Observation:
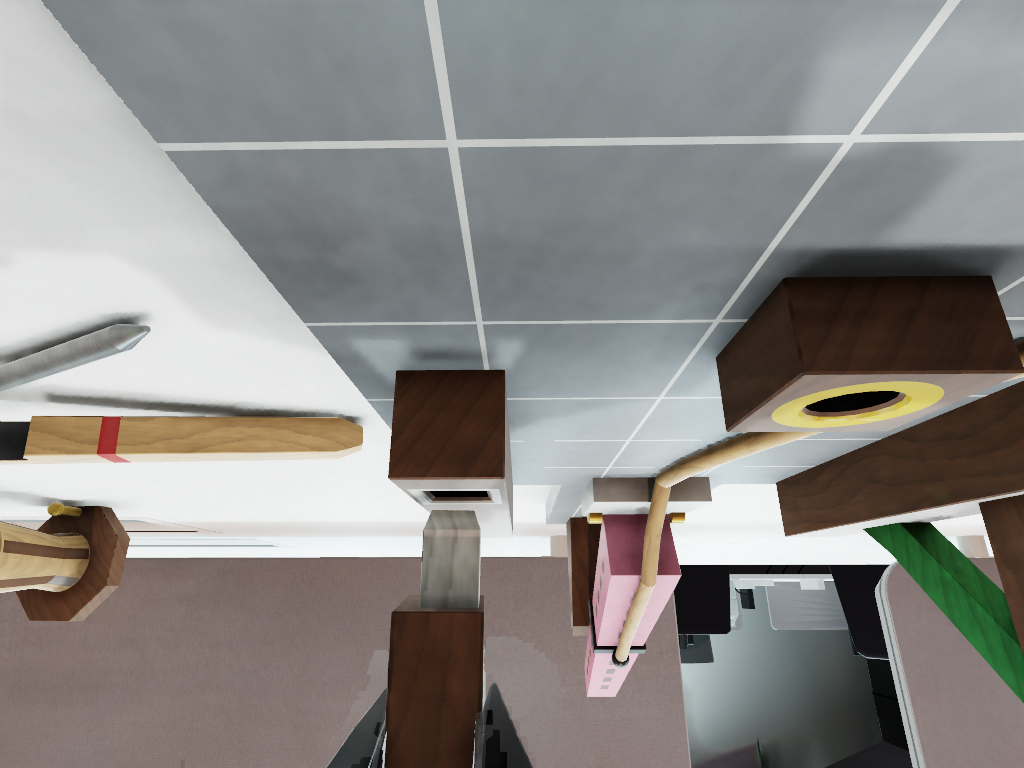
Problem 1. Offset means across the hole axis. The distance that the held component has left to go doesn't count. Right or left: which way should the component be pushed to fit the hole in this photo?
It should be pushed to the right.
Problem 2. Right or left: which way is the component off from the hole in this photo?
It's off to the left.
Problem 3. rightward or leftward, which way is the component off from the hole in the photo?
leftward
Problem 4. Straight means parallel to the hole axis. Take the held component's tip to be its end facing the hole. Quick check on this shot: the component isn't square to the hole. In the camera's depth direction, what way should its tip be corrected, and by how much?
Away from the camera, 7°
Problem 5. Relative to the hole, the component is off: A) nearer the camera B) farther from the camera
B
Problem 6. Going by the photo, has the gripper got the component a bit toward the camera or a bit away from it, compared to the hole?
A bit away from the camera, 2 mm.
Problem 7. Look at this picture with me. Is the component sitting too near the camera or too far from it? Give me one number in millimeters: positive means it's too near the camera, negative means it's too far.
-2 mm
